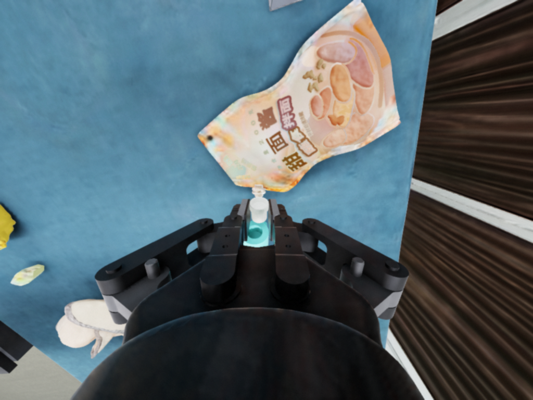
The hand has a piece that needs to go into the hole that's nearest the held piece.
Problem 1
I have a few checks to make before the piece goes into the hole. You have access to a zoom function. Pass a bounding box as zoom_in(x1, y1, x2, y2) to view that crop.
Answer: zoom_in(200, 180, 300, 280)
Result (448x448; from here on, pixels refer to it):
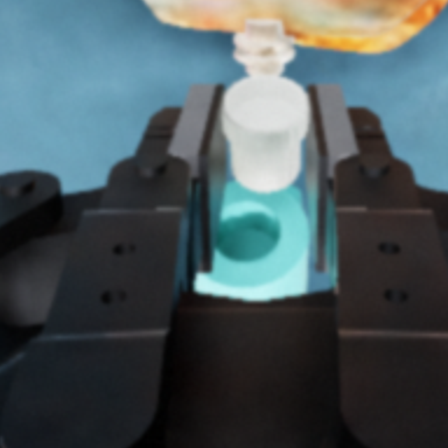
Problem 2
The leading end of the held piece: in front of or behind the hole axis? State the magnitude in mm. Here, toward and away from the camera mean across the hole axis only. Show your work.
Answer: Leading end at [266, 167], hole at [245, 231]
Gap along the axis ≈ 11.5 mm
Pushed straight in, it lands at [266, 197]
Its miss has a component of 32.0 px away from the viewer
Scale that way ≈ 3.84 px/mm
Offset = 32.0 / 3.84 = 8.3 mm
Answer: behind, 8.3 mm
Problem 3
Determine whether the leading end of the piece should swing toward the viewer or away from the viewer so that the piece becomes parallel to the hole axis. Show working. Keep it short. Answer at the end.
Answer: Leading end at [266, 167]
10 mm back along its center line: [265, 134]
If it were straight, that would be at [265, 137]
The difference has a component of 3.6 px away from the viewer
At about 3.81 px/mm, that's 3.6 / 3.81 = 0.9 mm
Its tail end leans asin(0.9 / 10) = 5° that way, so its leading end points toward the viewer
Answer: away
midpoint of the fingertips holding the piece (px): [265, 141]
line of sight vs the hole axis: 32 deg
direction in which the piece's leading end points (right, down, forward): [-0.02, 0.74, 0.67]
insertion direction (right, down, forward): [-0.02, 0.67, 0.74]
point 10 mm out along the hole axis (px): [244, 205]
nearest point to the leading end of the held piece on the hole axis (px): [244, 201]
